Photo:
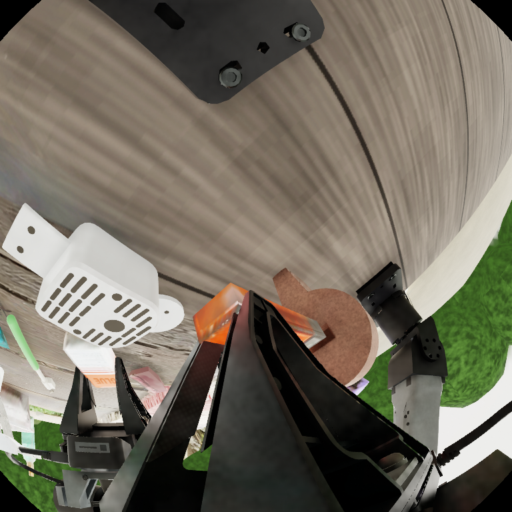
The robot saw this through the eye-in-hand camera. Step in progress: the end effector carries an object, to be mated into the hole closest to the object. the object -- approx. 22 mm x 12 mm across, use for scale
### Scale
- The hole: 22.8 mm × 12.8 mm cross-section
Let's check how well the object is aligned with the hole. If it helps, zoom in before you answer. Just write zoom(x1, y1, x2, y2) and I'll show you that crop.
zoom(270, 290, 370, 390)
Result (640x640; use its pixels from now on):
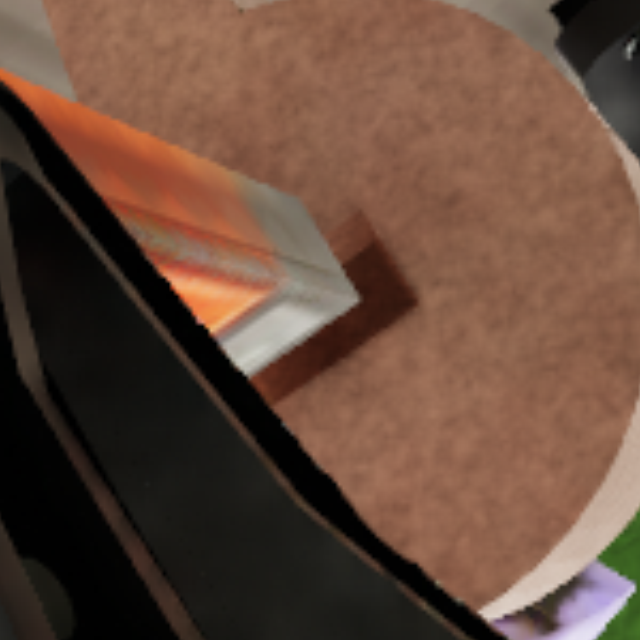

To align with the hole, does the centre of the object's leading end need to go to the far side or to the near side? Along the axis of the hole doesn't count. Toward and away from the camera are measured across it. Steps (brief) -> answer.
Leading end at (238, 314), hole at (305, 316)
Gap along the axis ≈ 19.6 mm
Pushed straight in, it lands at (313, 335)
Its miss has a component of 13.5 px to the near side
Scale that way ≈ 8.42 px/mm
Offset = 13.5 / 8.42 = 1.6 mm
=> Far side

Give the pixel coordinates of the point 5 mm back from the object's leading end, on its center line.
(216, 309)

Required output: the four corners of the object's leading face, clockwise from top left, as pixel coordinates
(124, 325), (299, 199), (361, 299), (176, 425)

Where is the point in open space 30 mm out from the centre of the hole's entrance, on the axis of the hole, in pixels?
(182, 278)

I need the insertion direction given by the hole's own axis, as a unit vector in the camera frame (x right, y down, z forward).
[0.59, 0.42, 0.69]

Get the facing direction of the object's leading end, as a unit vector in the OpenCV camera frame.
[0.60, 0.40, 0.70]
